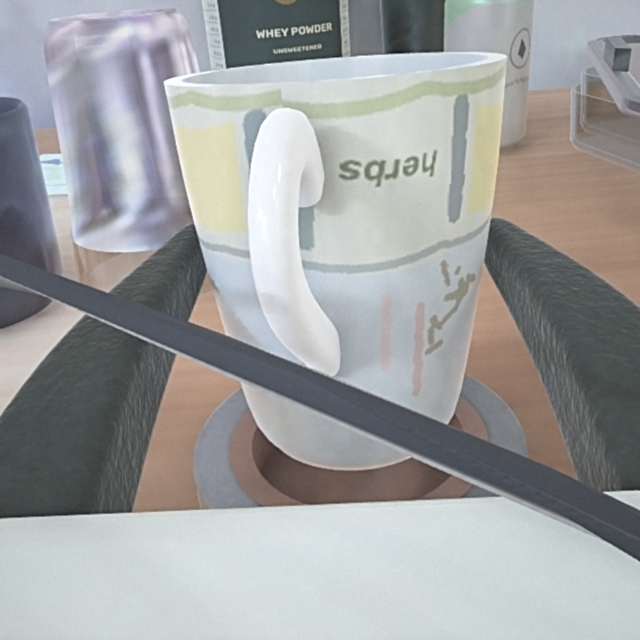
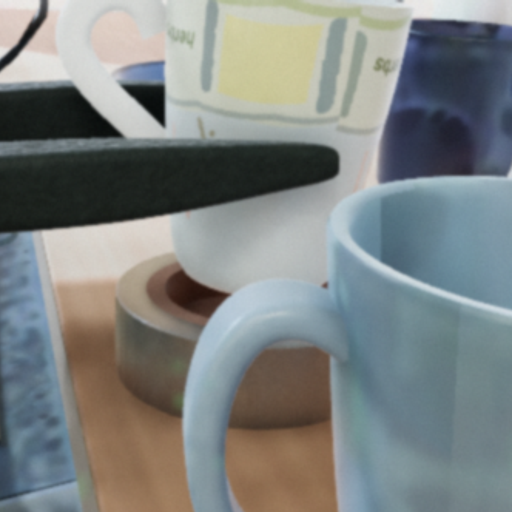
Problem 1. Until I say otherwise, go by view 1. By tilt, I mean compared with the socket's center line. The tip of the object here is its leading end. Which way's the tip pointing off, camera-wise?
Toward the camera.
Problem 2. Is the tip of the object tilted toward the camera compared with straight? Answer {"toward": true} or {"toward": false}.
{"toward": true}
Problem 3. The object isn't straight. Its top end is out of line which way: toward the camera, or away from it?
away
